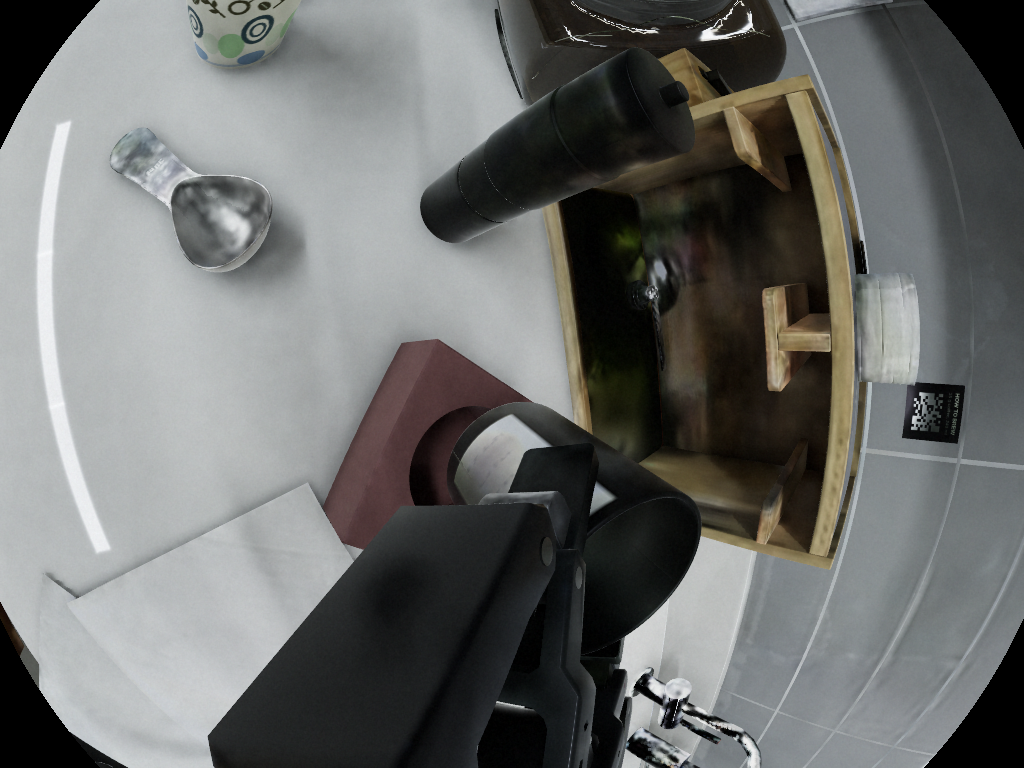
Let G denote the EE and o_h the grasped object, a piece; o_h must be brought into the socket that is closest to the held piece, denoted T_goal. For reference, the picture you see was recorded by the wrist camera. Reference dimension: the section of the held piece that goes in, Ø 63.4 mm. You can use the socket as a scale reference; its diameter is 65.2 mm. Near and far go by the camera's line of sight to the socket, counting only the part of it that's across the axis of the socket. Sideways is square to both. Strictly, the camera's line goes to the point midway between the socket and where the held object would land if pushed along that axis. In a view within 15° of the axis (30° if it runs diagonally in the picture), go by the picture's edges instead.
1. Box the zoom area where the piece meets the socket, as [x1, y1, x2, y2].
[310, 220, 790, 700]
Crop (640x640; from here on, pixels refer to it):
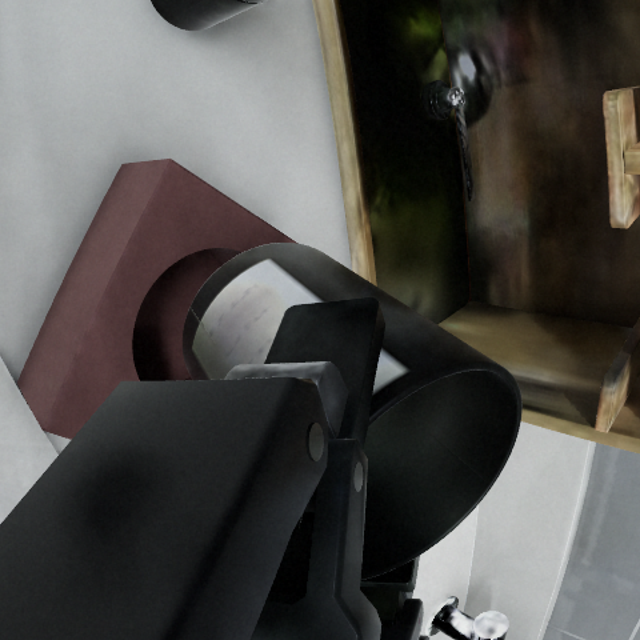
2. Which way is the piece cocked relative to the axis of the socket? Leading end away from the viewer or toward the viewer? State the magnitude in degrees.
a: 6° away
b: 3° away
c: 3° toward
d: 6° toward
a
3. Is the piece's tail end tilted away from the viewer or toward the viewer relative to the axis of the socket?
Toward
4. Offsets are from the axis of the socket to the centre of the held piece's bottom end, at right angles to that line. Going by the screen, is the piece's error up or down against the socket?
The error is up on the screen.
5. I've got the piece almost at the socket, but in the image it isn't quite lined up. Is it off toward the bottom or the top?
top
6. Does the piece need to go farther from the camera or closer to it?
Closer to the camera, by 4.7 mm.
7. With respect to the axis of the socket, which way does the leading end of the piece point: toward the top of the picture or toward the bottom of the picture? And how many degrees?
Up, 17°
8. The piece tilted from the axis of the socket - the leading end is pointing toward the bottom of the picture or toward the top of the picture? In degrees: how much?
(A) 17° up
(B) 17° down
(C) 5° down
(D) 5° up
A
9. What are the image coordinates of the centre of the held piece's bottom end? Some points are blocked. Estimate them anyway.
[269, 327]
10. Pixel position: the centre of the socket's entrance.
[214, 336]
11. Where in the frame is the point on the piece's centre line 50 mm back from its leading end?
[345, 409]
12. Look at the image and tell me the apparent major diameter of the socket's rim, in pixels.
175 px
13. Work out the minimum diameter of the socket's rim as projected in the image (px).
145 px
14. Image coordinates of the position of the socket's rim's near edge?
[140, 305]
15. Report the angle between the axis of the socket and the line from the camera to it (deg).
35°
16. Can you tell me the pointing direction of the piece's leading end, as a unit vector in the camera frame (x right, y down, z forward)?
[-0.40, -0.27, 0.88]
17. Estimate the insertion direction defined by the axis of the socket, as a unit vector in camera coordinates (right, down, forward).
[-0.60, -0.05, 0.80]
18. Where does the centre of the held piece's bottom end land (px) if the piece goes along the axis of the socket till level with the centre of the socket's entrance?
[235, 315]
